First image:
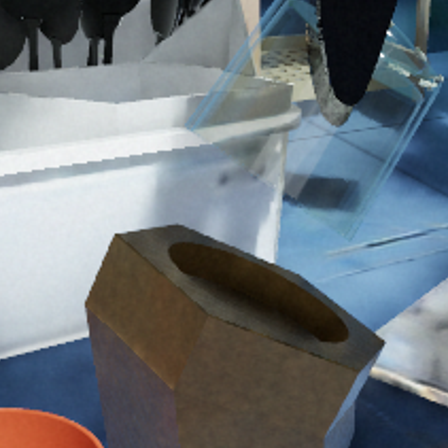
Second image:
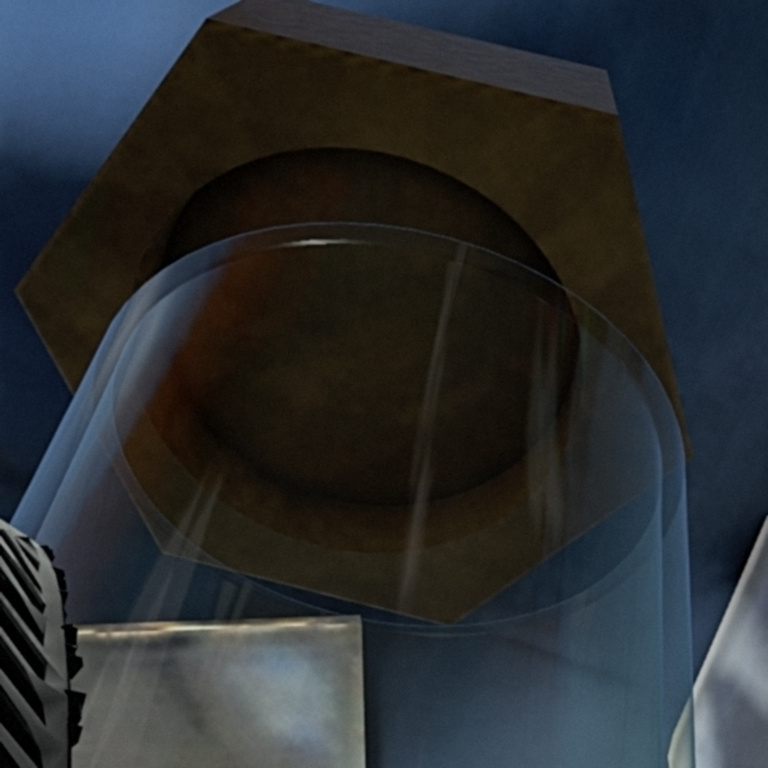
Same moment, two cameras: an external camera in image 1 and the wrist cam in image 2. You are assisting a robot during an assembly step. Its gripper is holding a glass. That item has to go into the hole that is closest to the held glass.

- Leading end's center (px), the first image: (269, 185)
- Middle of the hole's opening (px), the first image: (261, 291)
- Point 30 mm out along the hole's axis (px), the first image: (294, 224)
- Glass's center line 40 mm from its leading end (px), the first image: (328, 96)
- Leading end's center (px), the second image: (377, 470)
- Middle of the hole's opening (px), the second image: (348, 375)
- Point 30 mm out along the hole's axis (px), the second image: (308, 479)
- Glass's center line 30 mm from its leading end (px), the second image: (328, 686)
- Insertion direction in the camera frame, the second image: [0.15, -0.50, 0.85]
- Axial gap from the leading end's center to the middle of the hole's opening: 39.1 mm
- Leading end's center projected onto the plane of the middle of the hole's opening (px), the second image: (416, 330)
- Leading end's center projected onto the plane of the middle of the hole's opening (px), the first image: (227, 275)
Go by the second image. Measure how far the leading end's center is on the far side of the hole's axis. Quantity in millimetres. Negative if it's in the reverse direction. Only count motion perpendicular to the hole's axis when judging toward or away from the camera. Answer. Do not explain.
-12.2
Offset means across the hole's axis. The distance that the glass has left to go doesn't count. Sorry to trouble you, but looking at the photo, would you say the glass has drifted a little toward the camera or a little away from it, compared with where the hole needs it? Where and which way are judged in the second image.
toward
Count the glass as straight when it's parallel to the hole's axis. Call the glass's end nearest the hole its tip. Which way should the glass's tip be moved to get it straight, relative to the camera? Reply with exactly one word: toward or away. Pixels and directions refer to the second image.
away
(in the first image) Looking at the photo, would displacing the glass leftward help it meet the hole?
No
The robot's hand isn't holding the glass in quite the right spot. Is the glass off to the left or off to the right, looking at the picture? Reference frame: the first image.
It's off to the left.
